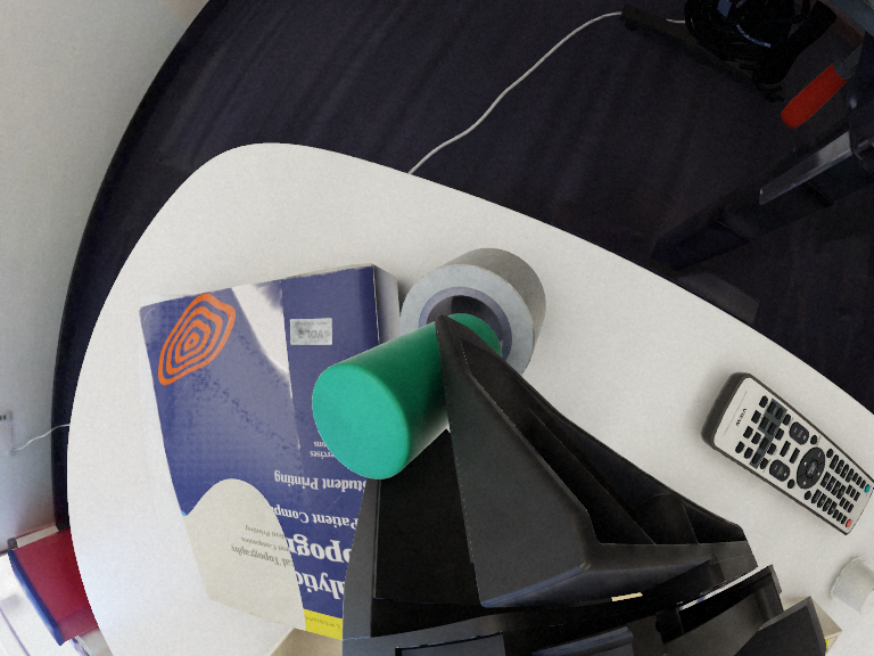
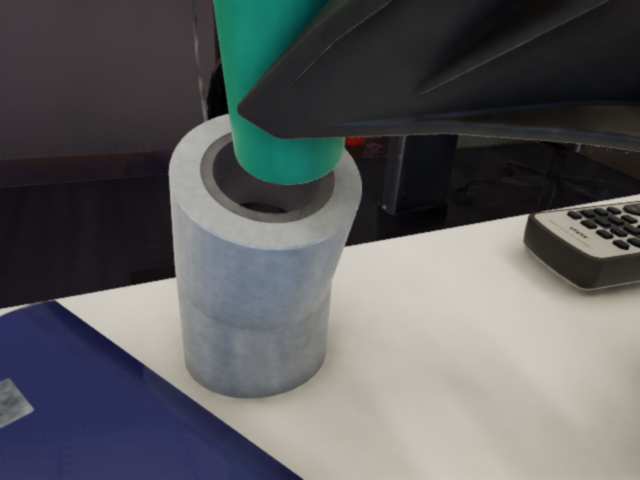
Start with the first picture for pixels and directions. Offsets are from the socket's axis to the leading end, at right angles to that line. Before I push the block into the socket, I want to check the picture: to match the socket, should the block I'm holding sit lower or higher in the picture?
higher
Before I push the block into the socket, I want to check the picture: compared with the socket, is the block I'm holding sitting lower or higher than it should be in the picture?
lower
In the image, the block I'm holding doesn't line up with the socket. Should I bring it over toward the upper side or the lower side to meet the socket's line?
upper
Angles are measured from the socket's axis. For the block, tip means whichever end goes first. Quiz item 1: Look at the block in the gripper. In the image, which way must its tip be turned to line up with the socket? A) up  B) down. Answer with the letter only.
A
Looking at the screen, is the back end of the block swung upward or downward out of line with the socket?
upward
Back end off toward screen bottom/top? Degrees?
Toward screen top, 6.5°
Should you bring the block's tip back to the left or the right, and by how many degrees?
The left, 7.2°
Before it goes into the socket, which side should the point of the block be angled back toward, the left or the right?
It should be angled back toward the left.
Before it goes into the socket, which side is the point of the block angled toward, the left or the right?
It's angled toward the right.
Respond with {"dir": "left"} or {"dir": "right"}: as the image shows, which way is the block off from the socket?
{"dir": "right"}
